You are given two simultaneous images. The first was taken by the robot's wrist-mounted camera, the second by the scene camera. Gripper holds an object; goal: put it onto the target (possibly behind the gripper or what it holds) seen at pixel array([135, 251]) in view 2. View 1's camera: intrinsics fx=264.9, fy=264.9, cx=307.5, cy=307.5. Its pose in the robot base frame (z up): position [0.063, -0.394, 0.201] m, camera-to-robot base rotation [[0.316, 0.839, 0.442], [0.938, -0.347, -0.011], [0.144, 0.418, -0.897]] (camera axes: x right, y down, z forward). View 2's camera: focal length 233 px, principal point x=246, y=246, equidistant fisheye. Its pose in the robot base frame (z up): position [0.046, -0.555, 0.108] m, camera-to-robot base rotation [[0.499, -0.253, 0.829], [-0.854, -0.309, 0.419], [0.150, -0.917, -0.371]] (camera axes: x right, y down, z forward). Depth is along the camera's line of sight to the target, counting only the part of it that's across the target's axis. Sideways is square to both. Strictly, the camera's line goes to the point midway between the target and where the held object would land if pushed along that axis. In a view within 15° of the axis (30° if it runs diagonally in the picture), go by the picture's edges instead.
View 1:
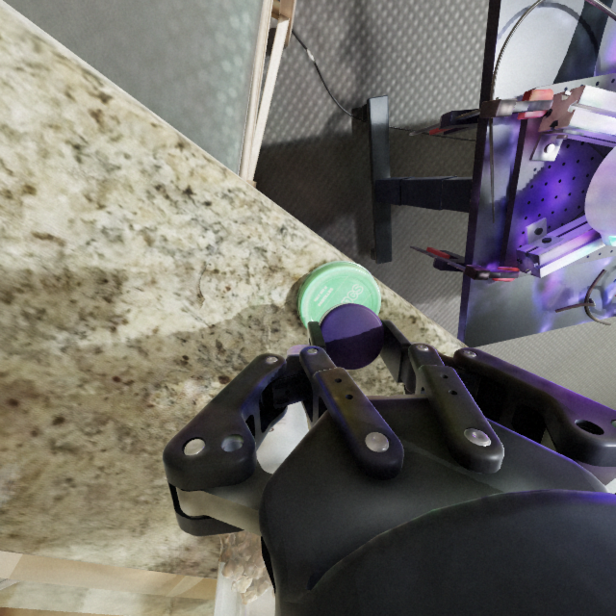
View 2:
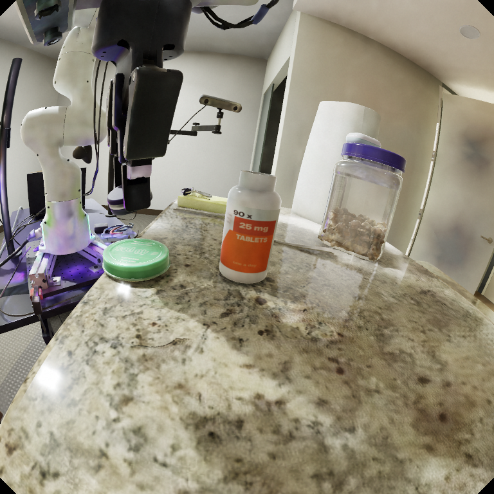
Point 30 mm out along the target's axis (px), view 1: x=351, y=324
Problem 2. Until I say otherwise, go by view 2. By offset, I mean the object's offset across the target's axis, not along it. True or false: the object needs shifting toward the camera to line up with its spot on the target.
False
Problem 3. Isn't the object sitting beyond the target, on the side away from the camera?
No
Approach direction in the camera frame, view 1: [-0.14, -0.42, 0.90]
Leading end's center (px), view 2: x=132, y=203
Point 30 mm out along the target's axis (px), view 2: x=135, y=222
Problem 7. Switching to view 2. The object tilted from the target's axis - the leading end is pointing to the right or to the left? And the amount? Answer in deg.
20° right
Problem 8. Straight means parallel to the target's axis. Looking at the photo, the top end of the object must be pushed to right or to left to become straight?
right
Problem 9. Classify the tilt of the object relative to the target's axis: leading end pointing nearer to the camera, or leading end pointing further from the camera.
Further
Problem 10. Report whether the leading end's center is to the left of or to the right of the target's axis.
Left
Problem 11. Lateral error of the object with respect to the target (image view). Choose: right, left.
Left
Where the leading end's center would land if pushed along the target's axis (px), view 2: x=133, y=256
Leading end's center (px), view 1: x=347, y=333
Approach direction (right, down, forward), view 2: [-0.15, 0.92, 0.37]
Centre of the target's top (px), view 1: x=341, y=307
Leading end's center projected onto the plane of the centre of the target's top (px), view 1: x=329, y=301
